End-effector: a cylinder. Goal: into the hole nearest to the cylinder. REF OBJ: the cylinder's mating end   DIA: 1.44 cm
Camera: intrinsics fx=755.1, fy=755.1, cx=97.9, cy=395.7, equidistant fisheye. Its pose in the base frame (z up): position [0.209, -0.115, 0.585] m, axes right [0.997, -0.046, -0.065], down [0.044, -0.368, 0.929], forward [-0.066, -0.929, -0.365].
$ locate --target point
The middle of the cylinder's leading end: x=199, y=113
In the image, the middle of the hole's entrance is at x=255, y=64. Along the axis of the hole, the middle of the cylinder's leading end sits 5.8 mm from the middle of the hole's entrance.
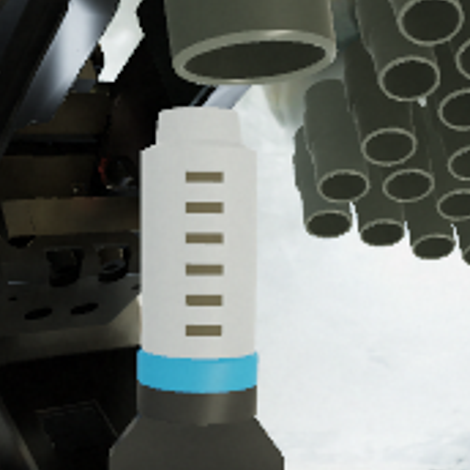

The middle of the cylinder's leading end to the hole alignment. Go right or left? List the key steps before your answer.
Leading end at x=199, y=113, hole at x=255, y=64
Gap along the axis ≈ 5.8 mm
Pushed straight in, it lands at x=193, y=70
Its miss has a component of 62.1 px left
Scale that way ≈ 7.9 px/mm
Offset = 62.1 / 7.9 = 7.9 mm
Final answer: Right
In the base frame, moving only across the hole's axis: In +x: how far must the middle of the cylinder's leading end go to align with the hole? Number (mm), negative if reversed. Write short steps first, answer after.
Move right ≈ 7.9 mm, along [0.98, 0.18, -0.05]
Move away from the camera ≈ 0.4 mm, along [0.13, -0.86, -0.50]
x: 7.9 × 0.98 + 0.4 × 0.13 = 7.8 mm
Final answer: 7.8
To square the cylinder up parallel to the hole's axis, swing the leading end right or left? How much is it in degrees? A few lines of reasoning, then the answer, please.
Leading end at x=199, y=113
30 mm back along its center line: x=198, y=348
If it were straight, that would be at x=223, y=350
The difference has a component of 25.4 px left
At about 7.88 px/mm, that's 25.4 / 7.88 = 3.2 mm
Its rear end leans asin(3.2 / 30) = 6° that way, so its leading end points right
Final answer: 6 degrees left
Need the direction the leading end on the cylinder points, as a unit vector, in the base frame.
[-0.04, 0.56, -0.83]
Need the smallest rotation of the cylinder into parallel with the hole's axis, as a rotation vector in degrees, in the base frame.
[-5, 5, 3]
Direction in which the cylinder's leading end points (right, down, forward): [-0.01, -0.98, -0.22]
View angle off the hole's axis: 73 degrees
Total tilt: 7 degrees
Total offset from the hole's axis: 7.9 mm
